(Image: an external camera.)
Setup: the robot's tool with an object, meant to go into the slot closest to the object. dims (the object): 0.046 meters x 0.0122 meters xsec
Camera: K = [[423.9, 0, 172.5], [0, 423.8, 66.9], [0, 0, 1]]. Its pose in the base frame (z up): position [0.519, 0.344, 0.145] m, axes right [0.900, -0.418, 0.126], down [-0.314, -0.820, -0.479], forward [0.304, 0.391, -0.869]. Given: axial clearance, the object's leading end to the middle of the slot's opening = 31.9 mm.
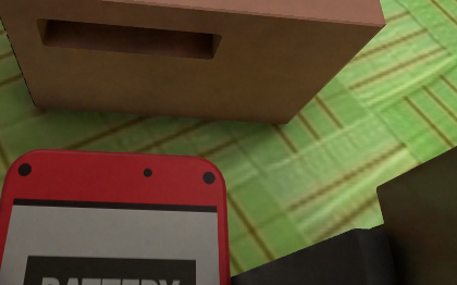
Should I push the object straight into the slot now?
Yes. It's lined up and straight, so push it straight in.
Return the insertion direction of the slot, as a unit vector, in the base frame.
[0.44, 0.90, 0.00]
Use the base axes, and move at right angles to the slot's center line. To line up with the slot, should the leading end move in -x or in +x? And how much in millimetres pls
0 mm
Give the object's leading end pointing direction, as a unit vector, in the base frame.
[0.43, 0.90, 0.00]
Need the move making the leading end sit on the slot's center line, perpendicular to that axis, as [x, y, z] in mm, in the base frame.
[0.0, 0.0, -0.2]
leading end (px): [120, 158]
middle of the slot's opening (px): [130, 40]
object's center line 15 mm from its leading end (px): [114, 229]
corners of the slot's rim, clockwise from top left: [35, 18], [223, 34], [212, 59], [42, 45]
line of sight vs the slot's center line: 58°
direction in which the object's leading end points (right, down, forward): [0.01, -0.87, 0.49]
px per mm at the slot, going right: 3.8
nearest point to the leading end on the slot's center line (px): [120, 159]
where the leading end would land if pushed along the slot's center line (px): [130, 39]
